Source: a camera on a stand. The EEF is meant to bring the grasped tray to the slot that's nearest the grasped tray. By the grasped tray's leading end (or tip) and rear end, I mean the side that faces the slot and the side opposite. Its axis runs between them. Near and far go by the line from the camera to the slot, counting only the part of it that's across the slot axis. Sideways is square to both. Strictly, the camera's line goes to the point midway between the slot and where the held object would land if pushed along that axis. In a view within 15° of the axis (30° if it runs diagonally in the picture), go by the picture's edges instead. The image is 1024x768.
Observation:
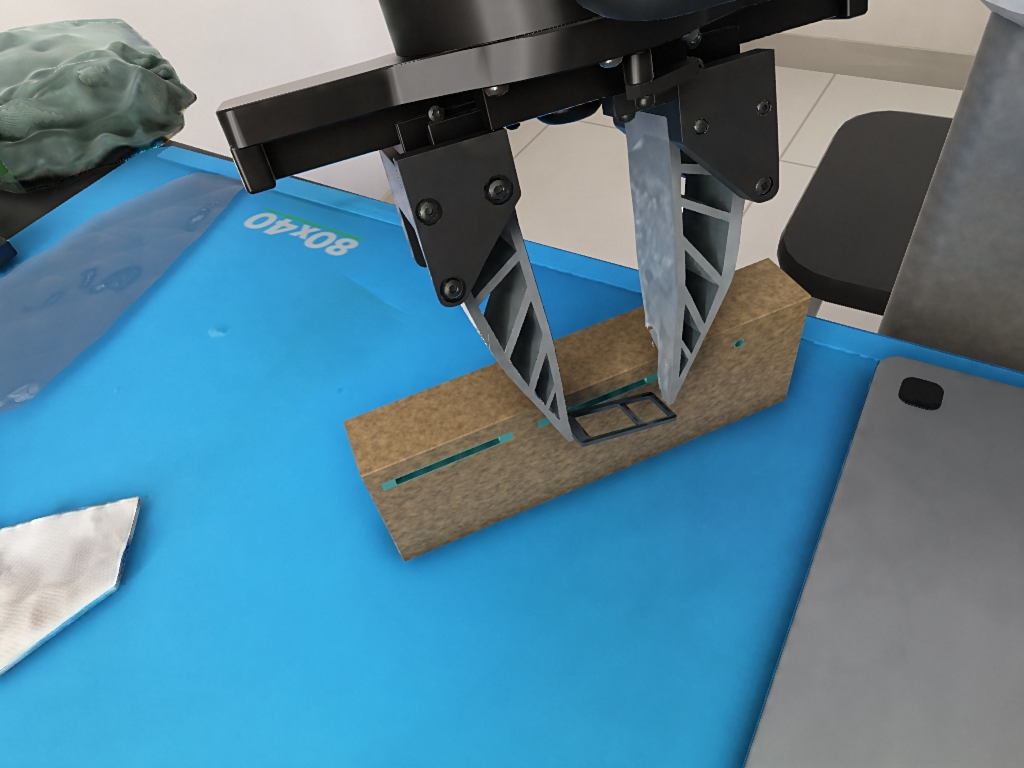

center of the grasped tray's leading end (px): [605, 404]
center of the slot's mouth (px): [599, 399]
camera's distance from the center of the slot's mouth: 21.5 cm
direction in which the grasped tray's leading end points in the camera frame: [-0.35, -0.54, 0.77]
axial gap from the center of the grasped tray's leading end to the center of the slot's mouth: 4.4 mm
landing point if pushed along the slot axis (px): [598, 394]
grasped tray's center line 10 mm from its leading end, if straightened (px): [621, 428]

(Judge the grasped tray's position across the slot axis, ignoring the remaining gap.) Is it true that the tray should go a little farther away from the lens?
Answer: Yes

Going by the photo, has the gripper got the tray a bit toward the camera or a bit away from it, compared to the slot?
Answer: A bit toward the camera, 2.4 mm.

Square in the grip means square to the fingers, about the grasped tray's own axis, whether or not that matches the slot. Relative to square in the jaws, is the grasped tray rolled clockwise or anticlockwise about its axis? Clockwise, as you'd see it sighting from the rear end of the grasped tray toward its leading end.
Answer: clockwise

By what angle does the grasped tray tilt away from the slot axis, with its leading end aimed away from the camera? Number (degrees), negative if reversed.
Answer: 9.0

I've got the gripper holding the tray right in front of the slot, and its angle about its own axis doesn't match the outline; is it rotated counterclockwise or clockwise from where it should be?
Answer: It's rotated 10.5° clockwise from where it should be.
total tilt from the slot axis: 9.6 degrees
